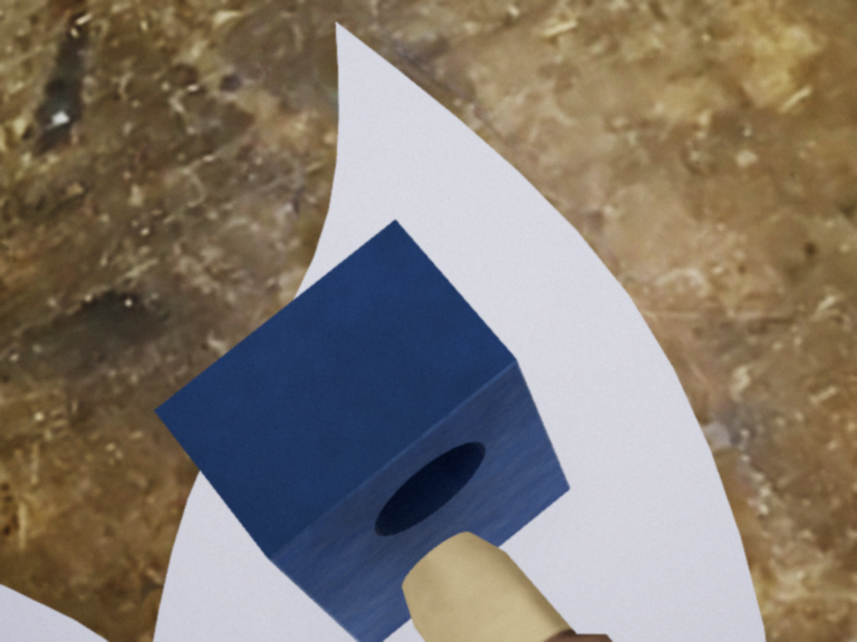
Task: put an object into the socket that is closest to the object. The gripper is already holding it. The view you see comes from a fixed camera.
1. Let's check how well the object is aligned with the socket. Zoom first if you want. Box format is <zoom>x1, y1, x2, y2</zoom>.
<zoom>280, 312, 610, 642</zoom>
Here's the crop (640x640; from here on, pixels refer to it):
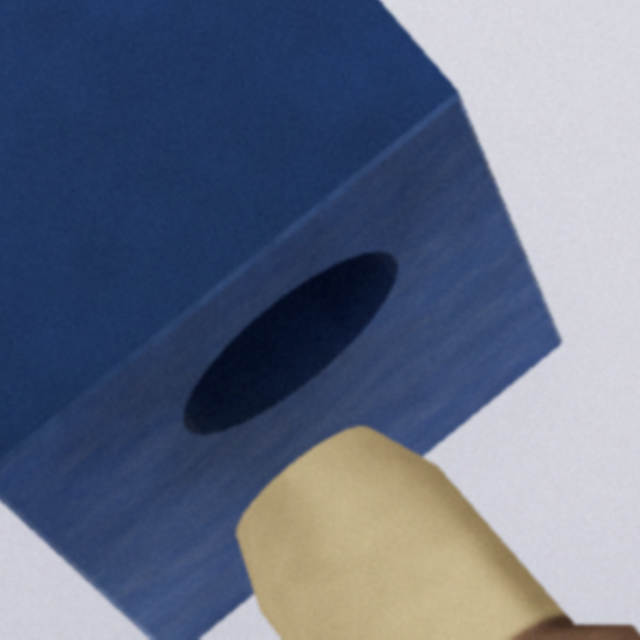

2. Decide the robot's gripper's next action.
Move the object 8.2 mm right and 4.0 mm toward the camera. Then slide it straight in.
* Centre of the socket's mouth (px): (291, 343)
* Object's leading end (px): (298, 476)
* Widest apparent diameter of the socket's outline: 270 px
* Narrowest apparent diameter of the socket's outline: 82 px
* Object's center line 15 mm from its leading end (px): (386, 584)
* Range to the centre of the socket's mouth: 42.2 cm
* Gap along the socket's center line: 10.5 mm
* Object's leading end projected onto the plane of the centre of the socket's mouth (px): (238, 402)
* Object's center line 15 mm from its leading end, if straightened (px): (386, 584)
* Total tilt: 1 degree
